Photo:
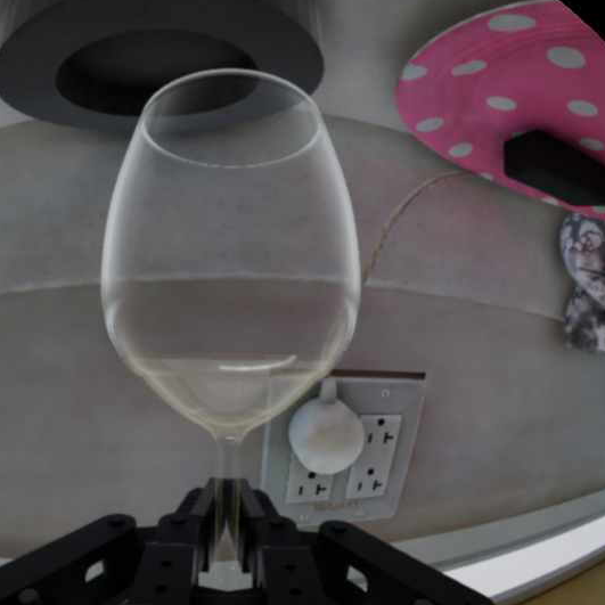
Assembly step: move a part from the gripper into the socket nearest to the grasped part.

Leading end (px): (231, 126)
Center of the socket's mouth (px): (157, 81)
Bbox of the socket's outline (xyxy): [55, 28, 259, 116]
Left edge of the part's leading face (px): (141, 126)
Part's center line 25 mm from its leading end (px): (231, 180)
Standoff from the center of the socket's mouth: 0.0179 m
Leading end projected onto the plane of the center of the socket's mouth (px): (231, 86)
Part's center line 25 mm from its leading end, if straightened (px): (231, 186)
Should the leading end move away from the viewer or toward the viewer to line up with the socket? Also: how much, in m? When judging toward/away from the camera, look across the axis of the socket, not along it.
Toward, 0.0049 m
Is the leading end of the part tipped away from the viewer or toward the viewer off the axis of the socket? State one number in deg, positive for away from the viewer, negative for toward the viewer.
15
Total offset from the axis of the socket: 0.0275 m
